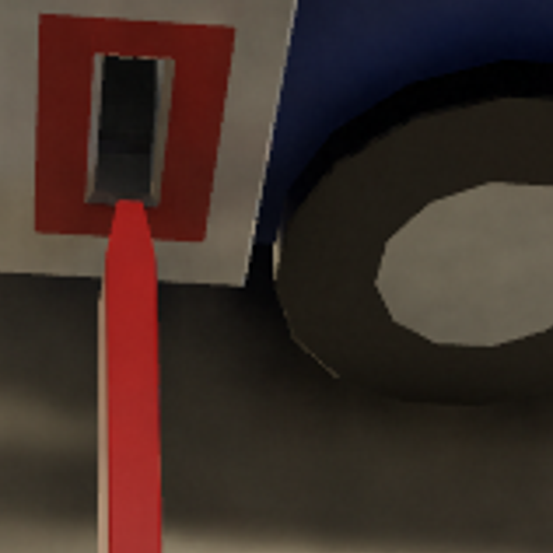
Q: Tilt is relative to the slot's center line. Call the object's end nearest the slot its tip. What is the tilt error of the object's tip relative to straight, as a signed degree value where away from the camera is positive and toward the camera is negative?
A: -11°

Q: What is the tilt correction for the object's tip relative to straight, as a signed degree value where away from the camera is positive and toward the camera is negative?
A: +11°

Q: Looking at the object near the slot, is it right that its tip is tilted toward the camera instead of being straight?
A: Yes

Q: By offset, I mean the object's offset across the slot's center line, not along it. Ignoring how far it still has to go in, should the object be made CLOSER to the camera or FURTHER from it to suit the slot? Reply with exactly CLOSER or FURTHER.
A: CLOSER

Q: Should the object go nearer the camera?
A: Yes
